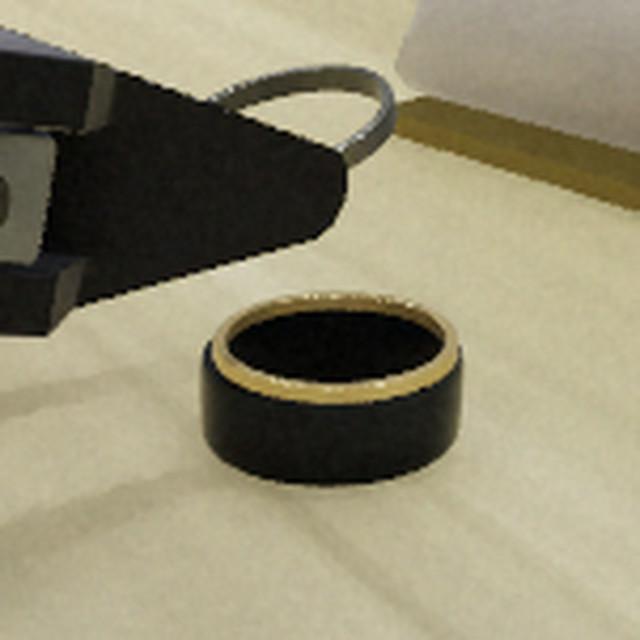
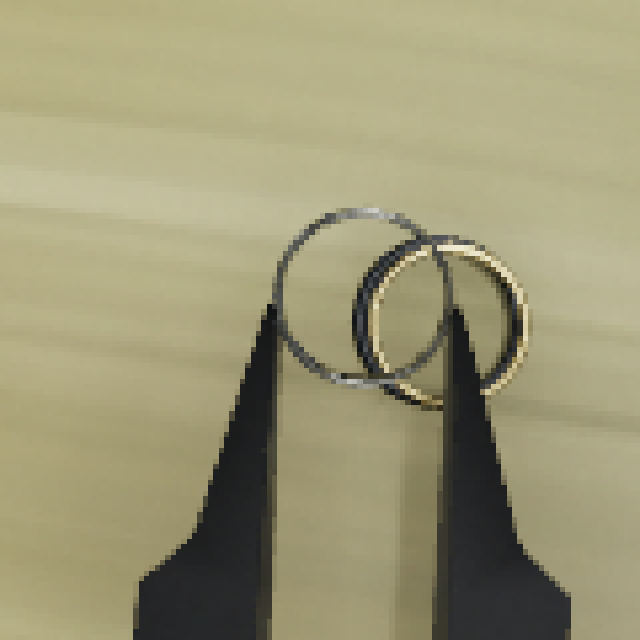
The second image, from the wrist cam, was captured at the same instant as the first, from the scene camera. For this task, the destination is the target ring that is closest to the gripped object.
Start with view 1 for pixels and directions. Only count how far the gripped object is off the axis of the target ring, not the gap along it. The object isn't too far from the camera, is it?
Yes, it is.

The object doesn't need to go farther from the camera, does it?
No, it doesn't.

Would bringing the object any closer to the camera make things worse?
No

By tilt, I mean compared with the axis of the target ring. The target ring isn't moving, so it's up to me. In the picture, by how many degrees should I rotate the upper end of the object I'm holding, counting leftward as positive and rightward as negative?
-12°

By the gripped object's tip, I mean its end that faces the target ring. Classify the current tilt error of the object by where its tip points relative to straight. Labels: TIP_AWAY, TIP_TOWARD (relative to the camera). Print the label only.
TIP_AWAY

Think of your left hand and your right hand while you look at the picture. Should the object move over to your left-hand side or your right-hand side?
It should move over to the right-hand side.
